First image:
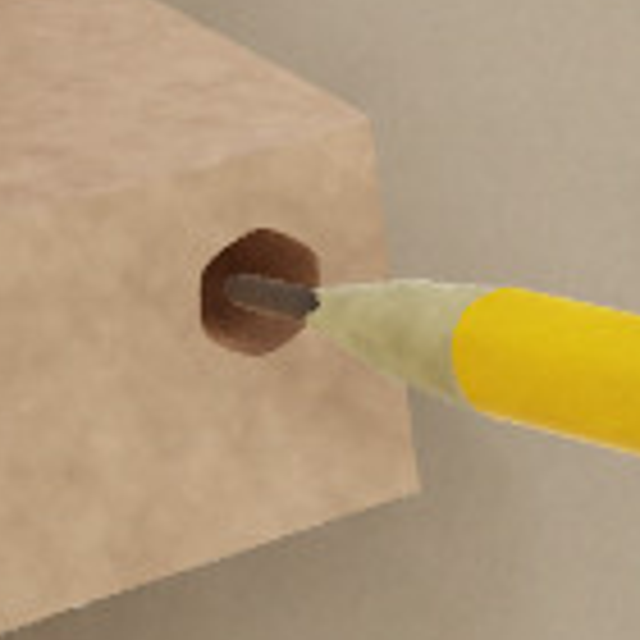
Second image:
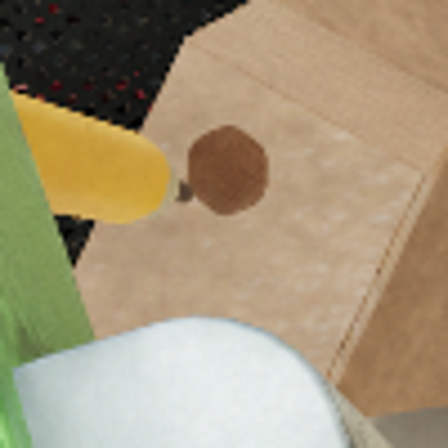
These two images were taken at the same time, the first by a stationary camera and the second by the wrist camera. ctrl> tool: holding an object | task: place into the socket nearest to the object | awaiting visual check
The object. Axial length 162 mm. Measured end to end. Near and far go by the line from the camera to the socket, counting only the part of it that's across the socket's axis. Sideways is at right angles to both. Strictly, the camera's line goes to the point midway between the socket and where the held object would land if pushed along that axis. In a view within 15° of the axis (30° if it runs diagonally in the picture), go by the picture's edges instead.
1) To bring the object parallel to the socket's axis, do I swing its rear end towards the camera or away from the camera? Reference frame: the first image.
Towards
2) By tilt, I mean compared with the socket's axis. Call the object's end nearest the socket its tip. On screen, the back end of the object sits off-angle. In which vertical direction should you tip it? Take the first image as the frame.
Down
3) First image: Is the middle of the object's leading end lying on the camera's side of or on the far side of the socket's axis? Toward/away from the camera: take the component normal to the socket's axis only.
Camera's side
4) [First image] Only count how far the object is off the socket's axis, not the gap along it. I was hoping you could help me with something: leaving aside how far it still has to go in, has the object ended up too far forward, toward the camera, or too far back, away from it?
forward
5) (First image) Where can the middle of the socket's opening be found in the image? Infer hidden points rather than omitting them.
(259, 292)
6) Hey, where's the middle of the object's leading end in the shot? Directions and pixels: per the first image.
(229, 286)
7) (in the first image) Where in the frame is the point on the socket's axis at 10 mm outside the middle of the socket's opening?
(333, 341)
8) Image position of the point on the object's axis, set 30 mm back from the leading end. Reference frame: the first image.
(553, 364)
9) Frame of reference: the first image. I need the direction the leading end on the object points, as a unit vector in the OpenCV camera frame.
[-0.75, -0.13, 0.65]
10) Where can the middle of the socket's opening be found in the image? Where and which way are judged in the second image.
(227, 170)
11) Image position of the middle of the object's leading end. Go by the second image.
(186, 193)
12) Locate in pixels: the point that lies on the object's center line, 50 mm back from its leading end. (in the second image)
(55, 159)
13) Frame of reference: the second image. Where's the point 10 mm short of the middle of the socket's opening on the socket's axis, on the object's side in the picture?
(206, 189)
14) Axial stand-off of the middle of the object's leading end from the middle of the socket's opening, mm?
3 mm
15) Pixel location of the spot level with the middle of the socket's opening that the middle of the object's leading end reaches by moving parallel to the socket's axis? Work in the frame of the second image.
(192, 187)
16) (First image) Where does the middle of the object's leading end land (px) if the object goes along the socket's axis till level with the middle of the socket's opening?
(208, 272)
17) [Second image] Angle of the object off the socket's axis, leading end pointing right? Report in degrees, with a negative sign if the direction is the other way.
0
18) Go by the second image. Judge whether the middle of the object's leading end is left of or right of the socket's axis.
Left
